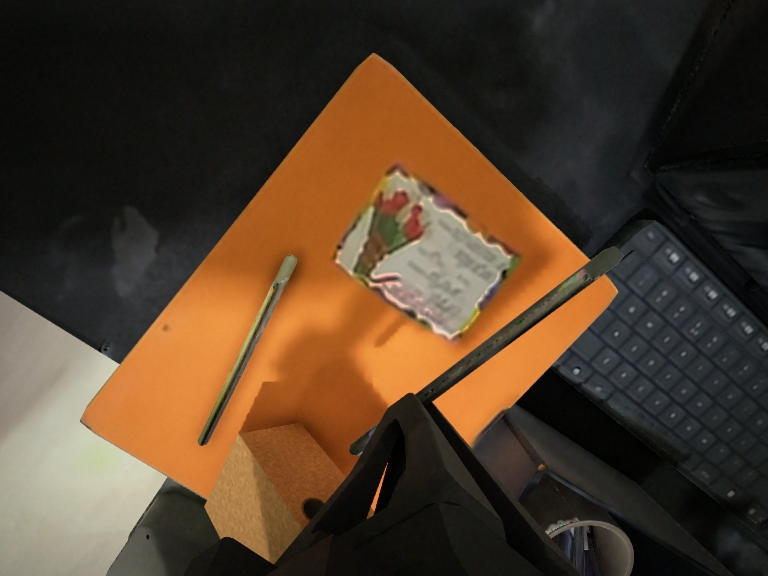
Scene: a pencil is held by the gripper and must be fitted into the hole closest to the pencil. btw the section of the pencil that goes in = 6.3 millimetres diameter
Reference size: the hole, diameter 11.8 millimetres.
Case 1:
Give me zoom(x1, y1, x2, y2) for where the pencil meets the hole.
zoom(260, 400, 420, 560)
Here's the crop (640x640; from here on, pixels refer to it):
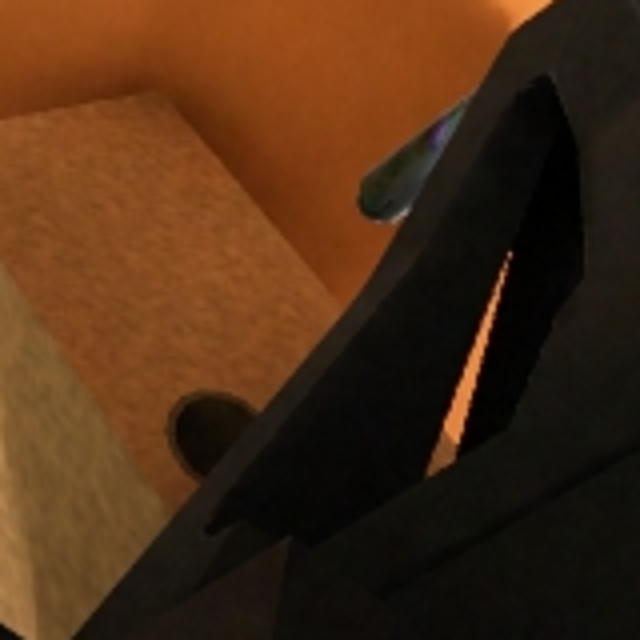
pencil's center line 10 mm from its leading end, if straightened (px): [406, 133]
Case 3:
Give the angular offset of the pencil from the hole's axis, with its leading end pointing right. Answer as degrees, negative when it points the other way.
-21
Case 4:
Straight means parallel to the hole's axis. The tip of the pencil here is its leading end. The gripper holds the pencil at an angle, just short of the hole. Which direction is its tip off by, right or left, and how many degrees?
Left, 21 degrees
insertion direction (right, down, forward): [-0.45, 0.88, 0.15]
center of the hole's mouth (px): [224, 441]
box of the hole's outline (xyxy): [175, 397, 273, 488]
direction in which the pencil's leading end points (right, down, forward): [-0.72, 0.64, 0.27]
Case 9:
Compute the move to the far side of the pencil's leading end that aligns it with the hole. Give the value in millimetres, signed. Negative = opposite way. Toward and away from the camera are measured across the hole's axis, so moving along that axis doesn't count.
-5
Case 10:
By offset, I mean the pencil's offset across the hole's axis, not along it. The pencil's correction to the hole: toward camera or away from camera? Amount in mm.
Toward camera, 5 mm.
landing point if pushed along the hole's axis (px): [252, 422]
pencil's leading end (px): [367, 206]
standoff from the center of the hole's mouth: 31 mm
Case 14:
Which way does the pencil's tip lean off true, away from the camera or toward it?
Away
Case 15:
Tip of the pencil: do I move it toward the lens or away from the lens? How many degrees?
Toward the lens, 5°
